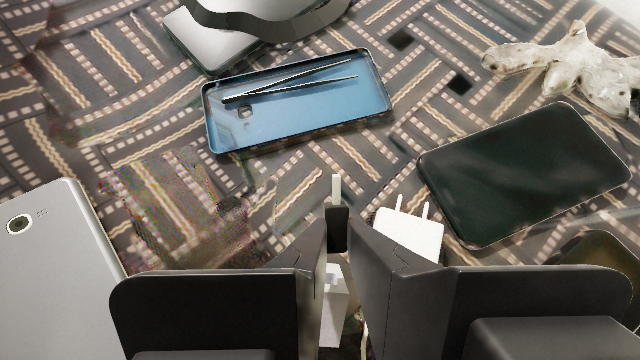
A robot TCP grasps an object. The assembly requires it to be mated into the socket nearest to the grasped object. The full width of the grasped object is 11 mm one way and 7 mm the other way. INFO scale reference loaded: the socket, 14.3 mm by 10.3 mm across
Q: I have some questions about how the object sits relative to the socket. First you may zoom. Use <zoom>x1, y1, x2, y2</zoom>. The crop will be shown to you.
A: <zoom>240, 90, 460, 310</zoom>
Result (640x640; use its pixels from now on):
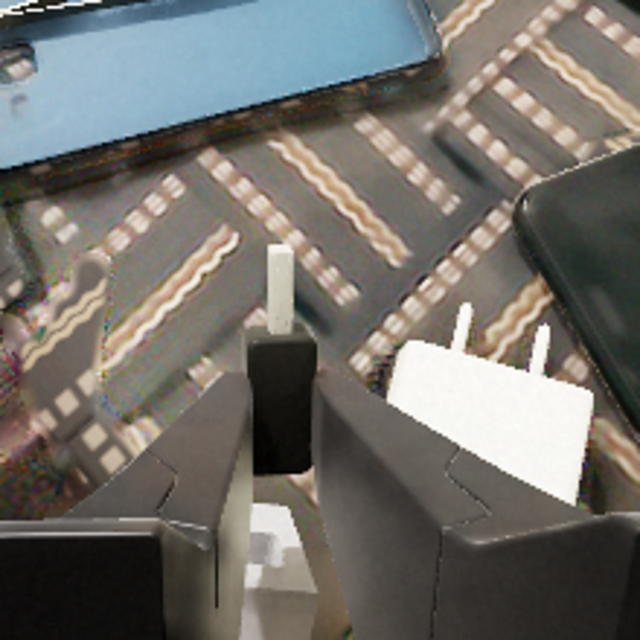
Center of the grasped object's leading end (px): (277, 465)
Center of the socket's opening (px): (244, 546)
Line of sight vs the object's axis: 57 degrees
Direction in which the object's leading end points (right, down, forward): [0.00, 0.96, 0.28]
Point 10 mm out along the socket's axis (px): (253, 495)
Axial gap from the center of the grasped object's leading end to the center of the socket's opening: 20.7 mm
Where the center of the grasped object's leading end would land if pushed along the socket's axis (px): (255, 578)
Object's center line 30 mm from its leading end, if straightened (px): (311, 289)
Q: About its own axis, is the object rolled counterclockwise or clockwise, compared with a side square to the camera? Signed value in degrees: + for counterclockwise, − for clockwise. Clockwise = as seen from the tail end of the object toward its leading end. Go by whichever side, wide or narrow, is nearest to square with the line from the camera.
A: 10
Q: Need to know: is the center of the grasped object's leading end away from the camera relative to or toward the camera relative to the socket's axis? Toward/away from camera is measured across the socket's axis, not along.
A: Toward
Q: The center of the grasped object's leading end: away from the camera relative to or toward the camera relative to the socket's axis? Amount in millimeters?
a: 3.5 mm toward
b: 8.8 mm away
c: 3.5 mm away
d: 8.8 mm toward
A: d
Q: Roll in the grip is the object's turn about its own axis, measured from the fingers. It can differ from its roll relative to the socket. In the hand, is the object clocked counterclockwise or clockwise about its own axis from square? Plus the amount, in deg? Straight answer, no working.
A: Counterclockwise, 4 degrees
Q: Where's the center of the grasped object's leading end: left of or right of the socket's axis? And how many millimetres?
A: Right, 3.1 mm
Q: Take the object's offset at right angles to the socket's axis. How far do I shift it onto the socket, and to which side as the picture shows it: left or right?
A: 3.1 mm to the left
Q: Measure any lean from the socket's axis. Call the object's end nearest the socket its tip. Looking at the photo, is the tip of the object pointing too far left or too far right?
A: It's pointing too far right.
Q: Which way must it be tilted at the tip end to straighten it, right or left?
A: left
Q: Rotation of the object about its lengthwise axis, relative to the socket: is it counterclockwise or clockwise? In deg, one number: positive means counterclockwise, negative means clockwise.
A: 0
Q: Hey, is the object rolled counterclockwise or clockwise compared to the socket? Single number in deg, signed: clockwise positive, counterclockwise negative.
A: 0
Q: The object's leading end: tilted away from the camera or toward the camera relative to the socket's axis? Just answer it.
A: Away
